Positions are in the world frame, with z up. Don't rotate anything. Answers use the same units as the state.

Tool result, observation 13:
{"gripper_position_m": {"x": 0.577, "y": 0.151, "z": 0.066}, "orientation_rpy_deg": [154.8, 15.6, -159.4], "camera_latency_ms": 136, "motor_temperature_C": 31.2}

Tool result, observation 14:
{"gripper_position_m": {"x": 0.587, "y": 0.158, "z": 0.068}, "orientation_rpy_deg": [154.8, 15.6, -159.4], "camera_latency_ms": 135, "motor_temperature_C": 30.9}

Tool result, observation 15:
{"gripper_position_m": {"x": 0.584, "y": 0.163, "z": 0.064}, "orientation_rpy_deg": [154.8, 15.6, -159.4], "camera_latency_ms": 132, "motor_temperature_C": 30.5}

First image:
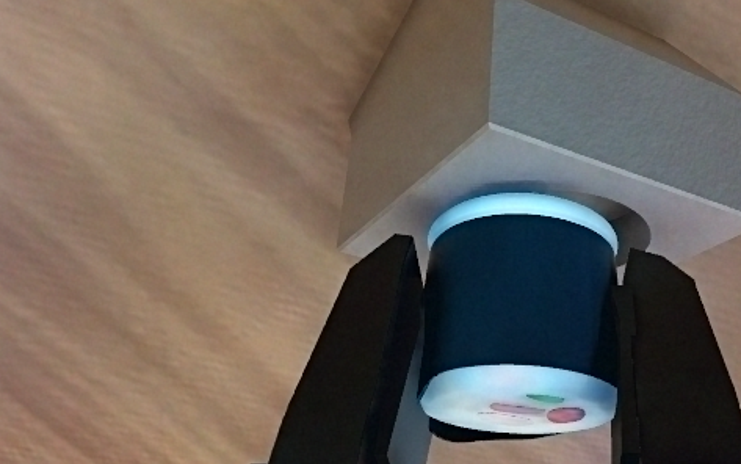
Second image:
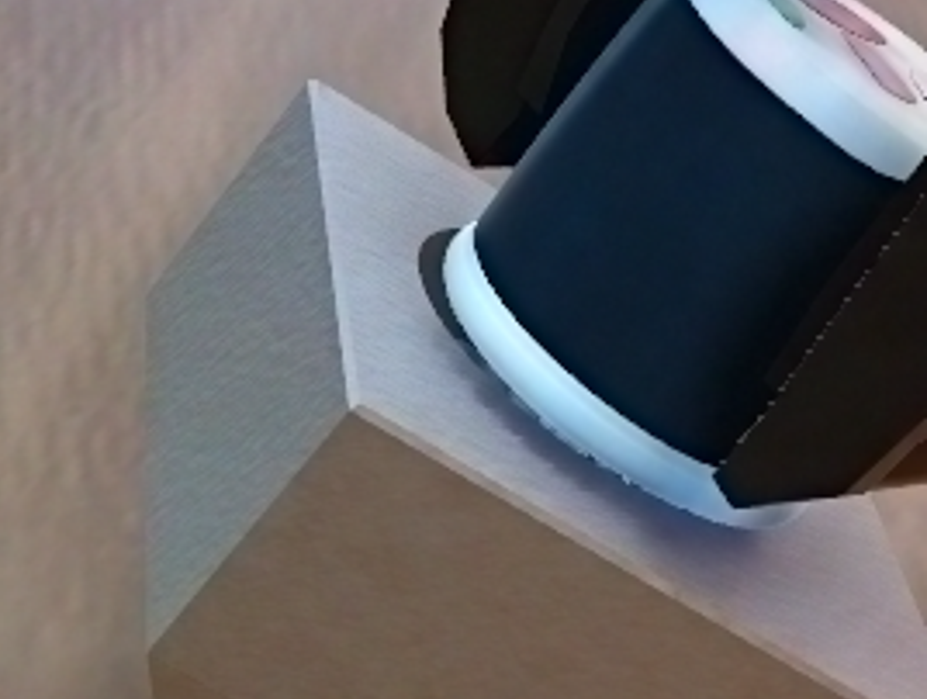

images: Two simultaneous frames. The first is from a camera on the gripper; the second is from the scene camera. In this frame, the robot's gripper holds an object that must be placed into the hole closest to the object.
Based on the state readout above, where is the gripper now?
{"x": 0.584, "y": 0.163, "z": 0.064}

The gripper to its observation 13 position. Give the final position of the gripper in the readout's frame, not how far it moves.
{"x": 0.577, "y": 0.151, "z": 0.066}
